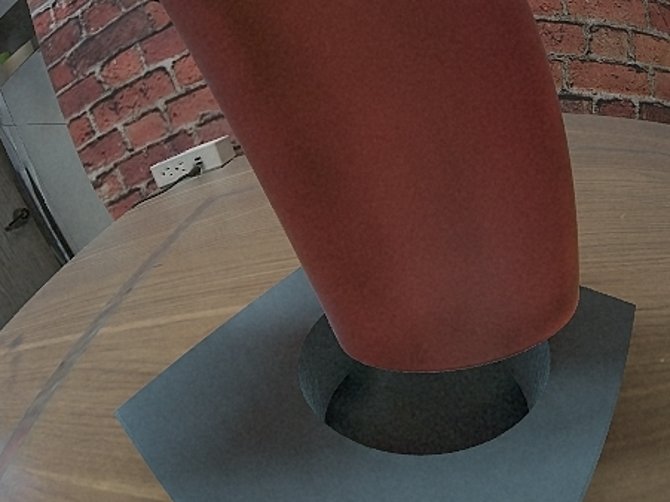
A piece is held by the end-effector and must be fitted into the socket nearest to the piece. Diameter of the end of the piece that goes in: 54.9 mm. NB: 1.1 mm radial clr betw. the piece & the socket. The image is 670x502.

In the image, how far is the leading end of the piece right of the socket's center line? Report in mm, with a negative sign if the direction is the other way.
7.5
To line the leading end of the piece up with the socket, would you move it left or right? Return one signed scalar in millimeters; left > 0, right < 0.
7.5
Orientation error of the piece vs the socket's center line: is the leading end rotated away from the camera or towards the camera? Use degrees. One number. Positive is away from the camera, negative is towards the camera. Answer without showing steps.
-13.7
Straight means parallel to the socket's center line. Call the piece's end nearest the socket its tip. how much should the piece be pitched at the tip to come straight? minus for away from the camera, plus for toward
-13.7°
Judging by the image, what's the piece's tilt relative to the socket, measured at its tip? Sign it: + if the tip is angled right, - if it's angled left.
9.7°
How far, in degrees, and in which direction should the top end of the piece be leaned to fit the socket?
9.7° to the right
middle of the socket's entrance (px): [422, 342]
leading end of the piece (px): [455, 303]
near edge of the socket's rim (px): [417, 455]
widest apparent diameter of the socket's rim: 252 px
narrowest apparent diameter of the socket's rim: 180 px
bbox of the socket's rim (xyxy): [298, 273, 549, 454]
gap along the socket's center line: 9.5 mm
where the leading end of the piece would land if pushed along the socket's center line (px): [456, 338]
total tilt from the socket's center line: 16.8 degrees
